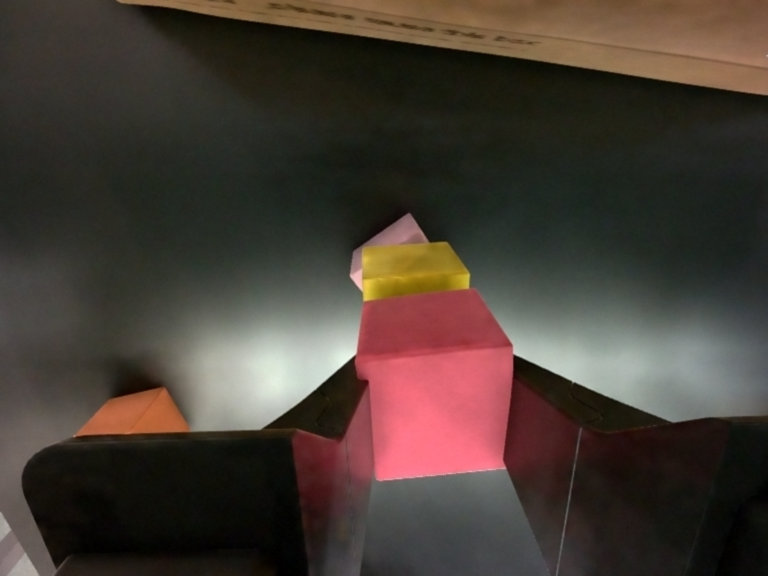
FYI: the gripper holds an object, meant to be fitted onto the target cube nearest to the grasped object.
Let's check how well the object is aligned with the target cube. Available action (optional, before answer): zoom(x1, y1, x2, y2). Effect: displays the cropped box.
zoom(270, 250, 500, 480)
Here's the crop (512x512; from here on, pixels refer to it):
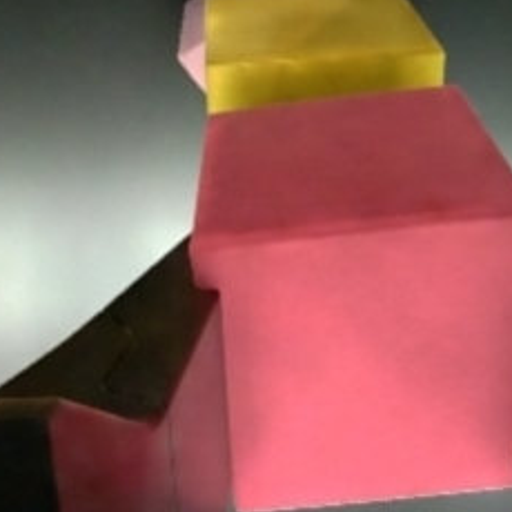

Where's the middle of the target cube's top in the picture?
[327, 162]

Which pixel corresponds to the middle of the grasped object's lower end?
[341, 209]

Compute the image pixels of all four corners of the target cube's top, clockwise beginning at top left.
[203, 63], [447, 48], [436, 250], [219, 265]

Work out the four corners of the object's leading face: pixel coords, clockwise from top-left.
[204, 108], [459, 80], [464, 299], [236, 321]

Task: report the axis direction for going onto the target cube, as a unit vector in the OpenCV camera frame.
[-0.05, -0.40, 0.92]

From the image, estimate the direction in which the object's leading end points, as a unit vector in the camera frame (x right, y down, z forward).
[0.00, -0.36, 0.93]

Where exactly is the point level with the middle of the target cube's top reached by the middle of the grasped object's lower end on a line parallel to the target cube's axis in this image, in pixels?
[335, 186]

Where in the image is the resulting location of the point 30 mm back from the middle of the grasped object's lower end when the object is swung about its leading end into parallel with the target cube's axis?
[380, 353]

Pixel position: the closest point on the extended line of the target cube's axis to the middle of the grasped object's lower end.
[332, 184]

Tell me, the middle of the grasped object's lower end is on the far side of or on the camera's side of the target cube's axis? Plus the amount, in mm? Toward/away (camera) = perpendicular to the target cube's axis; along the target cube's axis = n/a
far side, 4.5 mm

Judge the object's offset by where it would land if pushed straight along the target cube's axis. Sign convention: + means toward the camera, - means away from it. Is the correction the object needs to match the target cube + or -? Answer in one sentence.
The correction is +.

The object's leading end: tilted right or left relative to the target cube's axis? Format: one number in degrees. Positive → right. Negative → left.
2

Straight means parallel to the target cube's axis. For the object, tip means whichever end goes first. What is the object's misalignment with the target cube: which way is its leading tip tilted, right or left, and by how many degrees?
Right, 2 degrees

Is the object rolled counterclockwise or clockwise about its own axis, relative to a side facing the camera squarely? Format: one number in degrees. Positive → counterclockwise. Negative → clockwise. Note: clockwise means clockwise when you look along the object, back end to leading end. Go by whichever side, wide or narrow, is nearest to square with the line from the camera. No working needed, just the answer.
-6

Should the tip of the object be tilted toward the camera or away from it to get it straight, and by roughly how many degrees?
Toward the camera, 3°

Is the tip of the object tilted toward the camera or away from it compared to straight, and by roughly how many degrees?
Away from the camera, 3°

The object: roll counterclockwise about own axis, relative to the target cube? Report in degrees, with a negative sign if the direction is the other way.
4

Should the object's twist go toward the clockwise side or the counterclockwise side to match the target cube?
clockwise
